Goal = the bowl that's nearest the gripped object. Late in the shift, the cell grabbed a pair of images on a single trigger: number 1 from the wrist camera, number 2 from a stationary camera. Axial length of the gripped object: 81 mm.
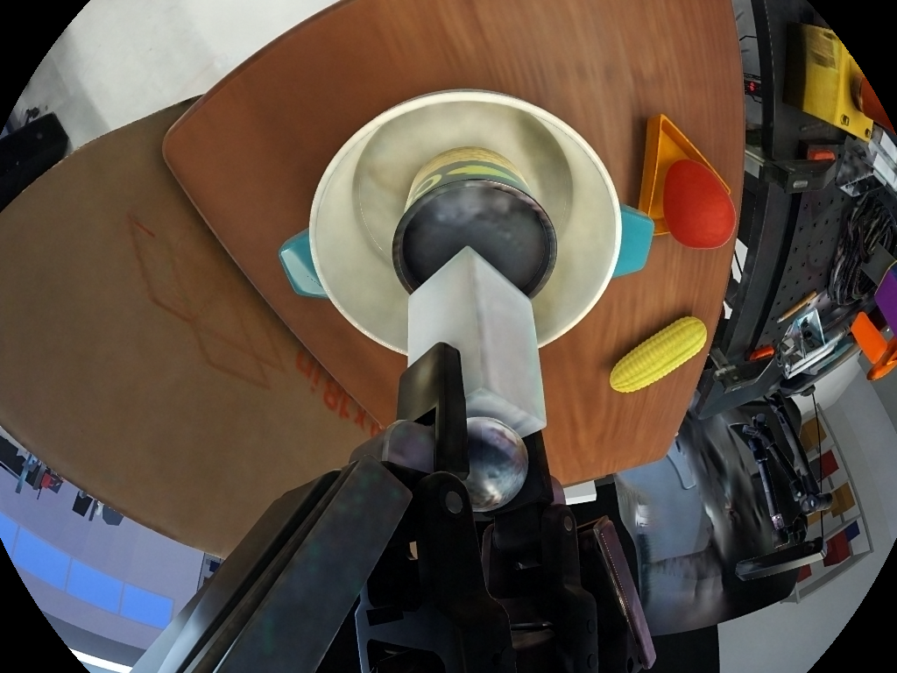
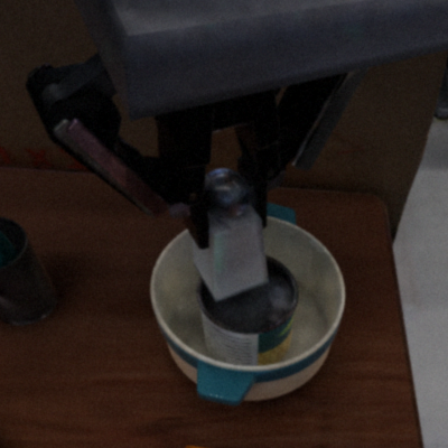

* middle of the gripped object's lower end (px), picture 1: (470, 297)
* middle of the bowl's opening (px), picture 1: (467, 260)
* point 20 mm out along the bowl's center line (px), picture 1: (469, 292)
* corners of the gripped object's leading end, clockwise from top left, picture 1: (407, 296), (467, 243), (531, 299), (472, 341)
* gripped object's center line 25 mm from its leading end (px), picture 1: (473, 345)
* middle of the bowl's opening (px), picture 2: (251, 285)
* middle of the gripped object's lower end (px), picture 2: (231, 273)
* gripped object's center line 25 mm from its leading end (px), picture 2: (229, 247)
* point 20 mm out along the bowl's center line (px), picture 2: (251, 265)
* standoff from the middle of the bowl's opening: 6.9 mm
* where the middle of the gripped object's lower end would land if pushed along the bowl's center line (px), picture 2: (231, 280)
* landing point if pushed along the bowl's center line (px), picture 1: (469, 287)
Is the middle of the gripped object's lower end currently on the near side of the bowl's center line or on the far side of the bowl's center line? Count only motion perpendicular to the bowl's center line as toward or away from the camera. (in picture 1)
far side
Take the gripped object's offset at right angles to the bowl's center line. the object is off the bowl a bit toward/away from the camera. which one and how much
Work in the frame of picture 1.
away, 13.0 mm
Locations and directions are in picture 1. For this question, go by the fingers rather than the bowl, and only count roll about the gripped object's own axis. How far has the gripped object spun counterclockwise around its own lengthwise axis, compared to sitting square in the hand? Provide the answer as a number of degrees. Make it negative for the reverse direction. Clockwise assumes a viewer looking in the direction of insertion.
0
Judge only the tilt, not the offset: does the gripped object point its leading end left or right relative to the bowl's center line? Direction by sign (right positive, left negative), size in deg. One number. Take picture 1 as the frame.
0
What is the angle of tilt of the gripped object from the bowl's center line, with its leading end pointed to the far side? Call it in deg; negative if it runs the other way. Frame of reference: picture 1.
-1
